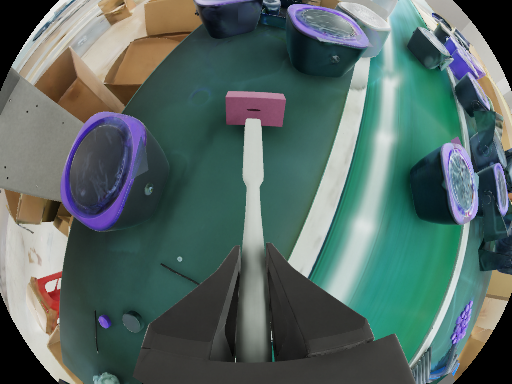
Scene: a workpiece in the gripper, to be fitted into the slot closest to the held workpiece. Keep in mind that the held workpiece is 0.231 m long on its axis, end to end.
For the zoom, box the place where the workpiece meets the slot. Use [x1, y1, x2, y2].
[210, 70, 310, 170]
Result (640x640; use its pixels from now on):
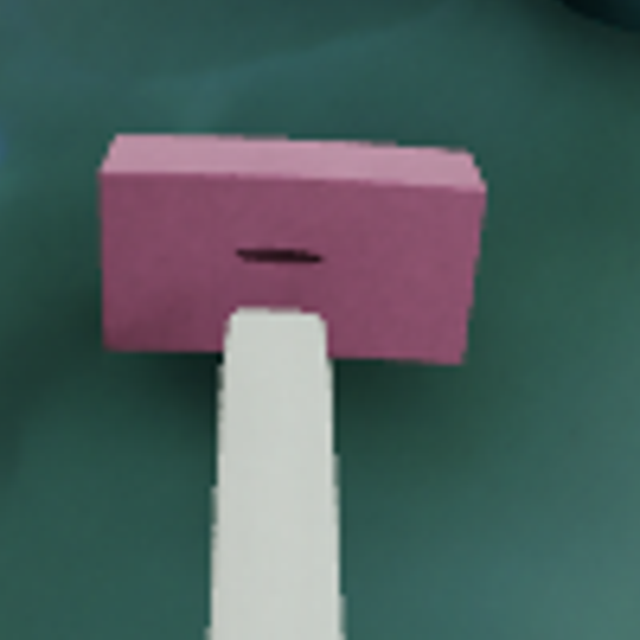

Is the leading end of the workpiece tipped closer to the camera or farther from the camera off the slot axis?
closer

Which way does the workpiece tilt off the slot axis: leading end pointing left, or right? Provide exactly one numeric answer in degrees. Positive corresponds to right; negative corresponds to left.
-1

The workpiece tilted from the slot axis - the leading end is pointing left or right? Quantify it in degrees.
left, 1°

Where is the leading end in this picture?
(276, 313)

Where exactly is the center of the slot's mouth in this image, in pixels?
(278, 256)

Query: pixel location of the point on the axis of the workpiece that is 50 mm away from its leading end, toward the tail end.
(277, 476)

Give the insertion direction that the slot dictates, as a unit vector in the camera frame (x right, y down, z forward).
[-0.01, -0.72, 0.69]

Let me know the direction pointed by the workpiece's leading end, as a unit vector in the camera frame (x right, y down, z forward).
[-0.01, -0.78, 0.62]

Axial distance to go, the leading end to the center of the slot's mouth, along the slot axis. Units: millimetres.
Unclear at this size: roughly 24 to 51 mm. A closer look would help.

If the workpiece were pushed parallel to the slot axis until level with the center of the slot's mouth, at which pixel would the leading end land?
(277, 249)

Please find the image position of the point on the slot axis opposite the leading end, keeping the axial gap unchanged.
(277, 321)
